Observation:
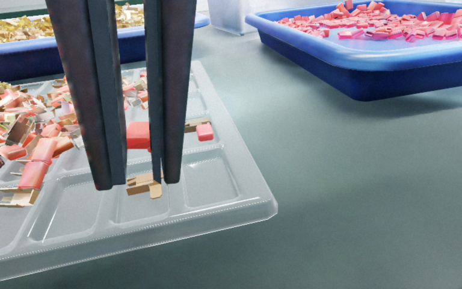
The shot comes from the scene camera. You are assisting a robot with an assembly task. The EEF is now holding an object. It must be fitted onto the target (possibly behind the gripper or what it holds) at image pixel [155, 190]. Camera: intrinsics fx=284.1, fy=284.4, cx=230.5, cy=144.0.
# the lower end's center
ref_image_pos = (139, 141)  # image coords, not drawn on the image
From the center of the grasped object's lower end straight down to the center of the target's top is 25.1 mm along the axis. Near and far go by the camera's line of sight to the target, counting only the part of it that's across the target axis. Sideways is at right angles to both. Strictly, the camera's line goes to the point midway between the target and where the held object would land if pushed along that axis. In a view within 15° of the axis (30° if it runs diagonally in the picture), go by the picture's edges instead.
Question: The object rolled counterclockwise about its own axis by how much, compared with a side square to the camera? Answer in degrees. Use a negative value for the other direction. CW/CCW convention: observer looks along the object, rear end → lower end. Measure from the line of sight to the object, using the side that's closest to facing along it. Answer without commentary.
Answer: -8
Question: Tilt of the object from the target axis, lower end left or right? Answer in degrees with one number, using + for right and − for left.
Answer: -10
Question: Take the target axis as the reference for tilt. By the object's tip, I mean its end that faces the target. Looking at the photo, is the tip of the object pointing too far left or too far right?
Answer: It's pointing too far left.
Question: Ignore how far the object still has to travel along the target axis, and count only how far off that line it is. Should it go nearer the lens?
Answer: No
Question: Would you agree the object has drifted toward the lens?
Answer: Yes
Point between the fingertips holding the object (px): (138, 160)
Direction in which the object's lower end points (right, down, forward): [-0.10, 0.86, 0.49]
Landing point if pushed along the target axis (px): (156, 200)
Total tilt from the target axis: 10°
